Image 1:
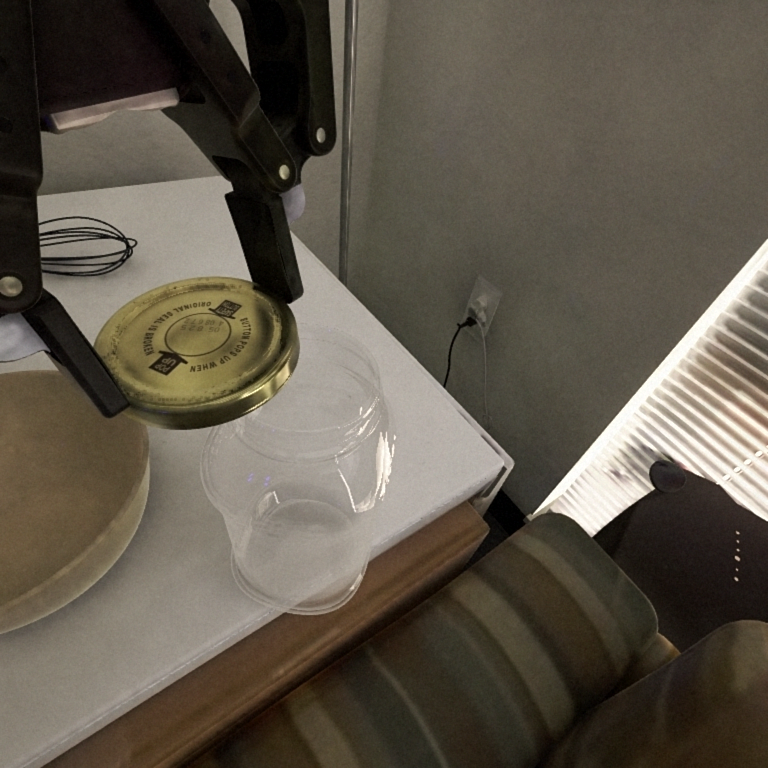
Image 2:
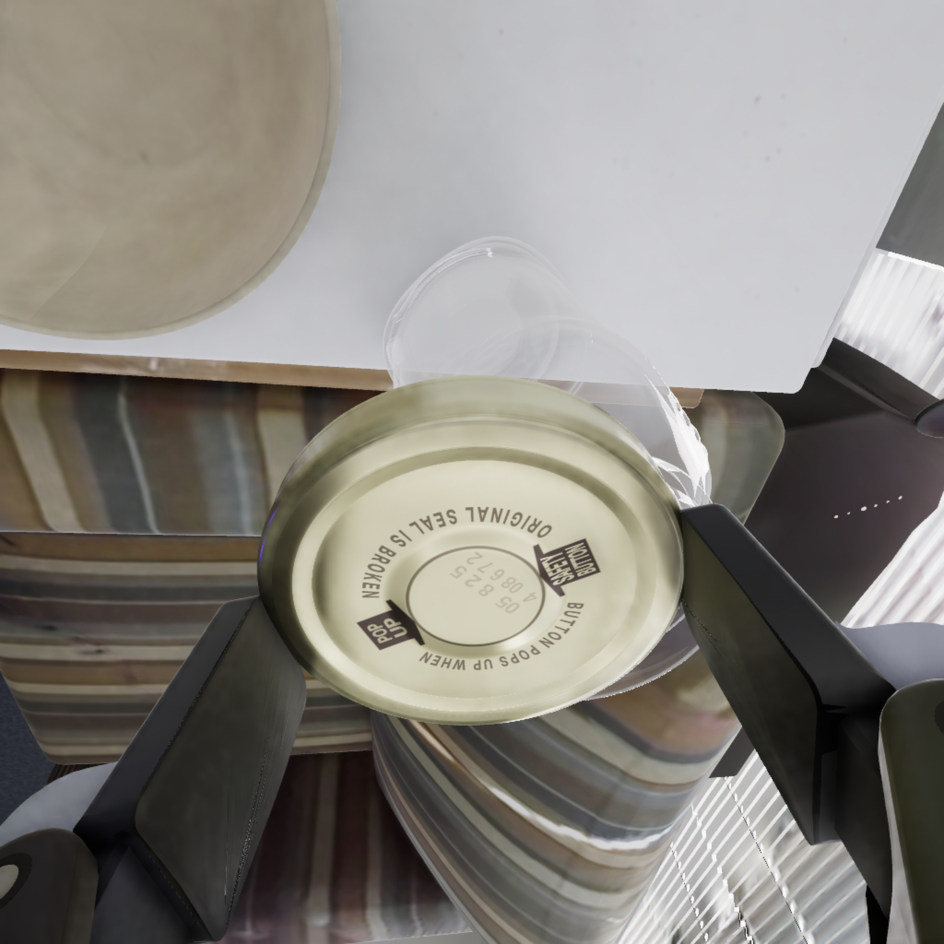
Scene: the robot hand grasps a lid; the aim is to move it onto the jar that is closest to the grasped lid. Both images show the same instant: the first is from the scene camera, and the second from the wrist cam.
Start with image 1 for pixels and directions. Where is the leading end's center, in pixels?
x=205, y=353
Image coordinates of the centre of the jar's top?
x=305, y=370
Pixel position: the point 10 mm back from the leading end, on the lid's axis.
x=198, y=332
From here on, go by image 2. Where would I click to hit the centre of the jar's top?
x=600, y=618
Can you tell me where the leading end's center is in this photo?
x=473, y=558
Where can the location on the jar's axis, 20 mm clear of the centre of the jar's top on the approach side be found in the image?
x=637, y=705
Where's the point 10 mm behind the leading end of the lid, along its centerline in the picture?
x=475, y=601
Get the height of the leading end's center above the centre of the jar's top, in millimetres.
4.5 mm
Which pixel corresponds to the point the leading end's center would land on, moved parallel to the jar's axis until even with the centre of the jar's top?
x=470, y=541
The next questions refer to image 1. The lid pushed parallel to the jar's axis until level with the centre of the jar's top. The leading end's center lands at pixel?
x=207, y=362
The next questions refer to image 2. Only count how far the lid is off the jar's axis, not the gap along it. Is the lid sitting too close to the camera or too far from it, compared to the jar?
Too close
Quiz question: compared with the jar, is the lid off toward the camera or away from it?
Toward it
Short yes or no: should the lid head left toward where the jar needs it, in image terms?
No
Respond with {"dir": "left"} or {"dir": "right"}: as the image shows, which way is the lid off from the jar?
{"dir": "left"}
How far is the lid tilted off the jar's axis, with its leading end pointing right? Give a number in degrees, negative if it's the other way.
5
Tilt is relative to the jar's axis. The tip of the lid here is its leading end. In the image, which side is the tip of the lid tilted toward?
Right
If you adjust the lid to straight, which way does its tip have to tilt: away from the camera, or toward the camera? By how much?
Toward the camera, 2 degrees
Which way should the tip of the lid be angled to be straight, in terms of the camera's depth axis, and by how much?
Toward the camera, 2°
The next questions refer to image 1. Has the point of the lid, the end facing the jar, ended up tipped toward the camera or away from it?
Away from it
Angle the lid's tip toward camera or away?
toward
